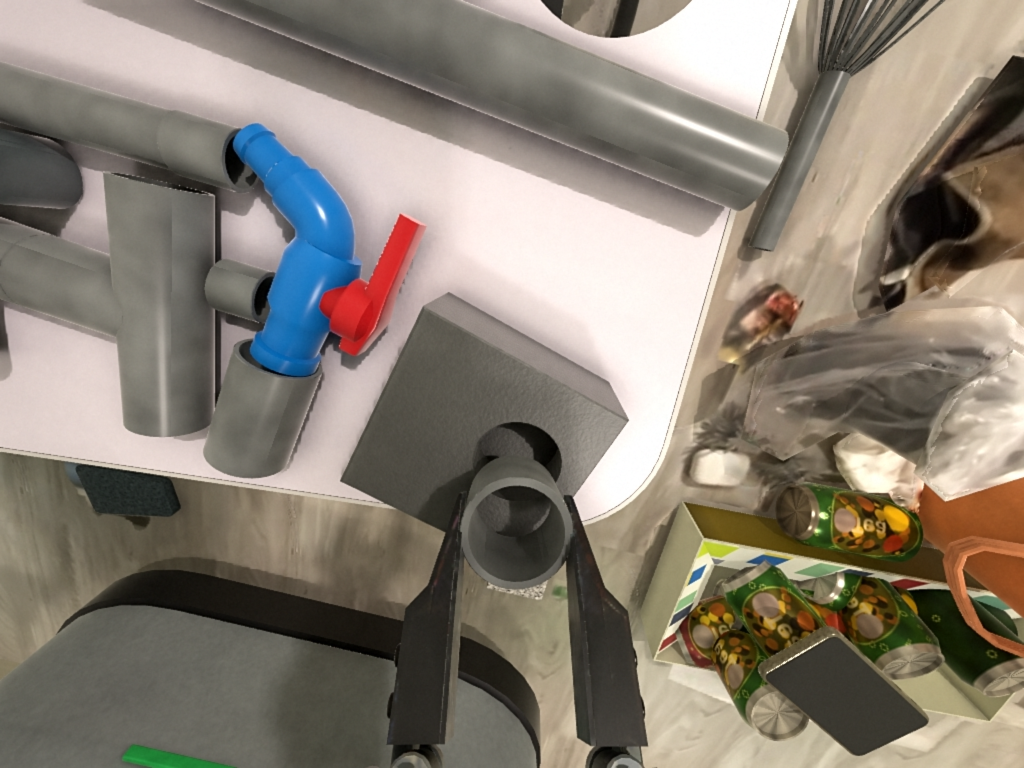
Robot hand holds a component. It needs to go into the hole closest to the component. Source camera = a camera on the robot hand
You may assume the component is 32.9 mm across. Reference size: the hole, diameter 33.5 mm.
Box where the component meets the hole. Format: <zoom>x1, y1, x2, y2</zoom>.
<zoom>390, 360, 640, 610</zoom>
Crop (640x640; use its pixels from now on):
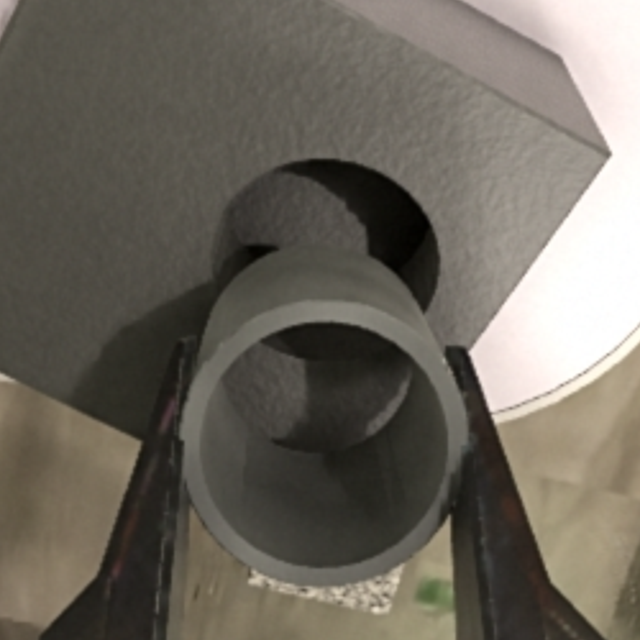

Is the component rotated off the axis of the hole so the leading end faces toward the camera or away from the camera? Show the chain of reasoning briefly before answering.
Leading end at (316, 356)
30 mm back along its center line: (323, 434)
If it were straight, that would be at (303, 507)
The difference has a component of 64.7 px toward the camera
At about 7.0 px/mm, that's 64.7 / 7.0 = 9.2 mm
Its rear end leans asin(9.2 / 30) = 18° that way, so its leading end points away from the camera
Final answer: away

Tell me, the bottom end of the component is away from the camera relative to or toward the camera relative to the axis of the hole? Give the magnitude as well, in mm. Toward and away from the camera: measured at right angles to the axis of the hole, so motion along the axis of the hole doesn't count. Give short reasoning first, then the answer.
Leading end at (316, 356), hole at (324, 263)
Gap along the axis ≈ 5.8 mm
Pushed straight in, it lands at (318, 333)
Its miss has a component of 70.2 px away from the camera
Scale that way ≈ 5.89 px/mm
Offset = 70.2 / 5.89 = 11.9 mm
Final answer: 11.9 mm away

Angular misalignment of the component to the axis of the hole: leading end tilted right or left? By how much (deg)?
3° left

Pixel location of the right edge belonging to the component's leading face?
(429, 365)

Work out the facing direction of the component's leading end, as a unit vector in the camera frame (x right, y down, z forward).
[-0.02, -0.02, 1.00]

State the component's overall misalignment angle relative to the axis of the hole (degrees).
18
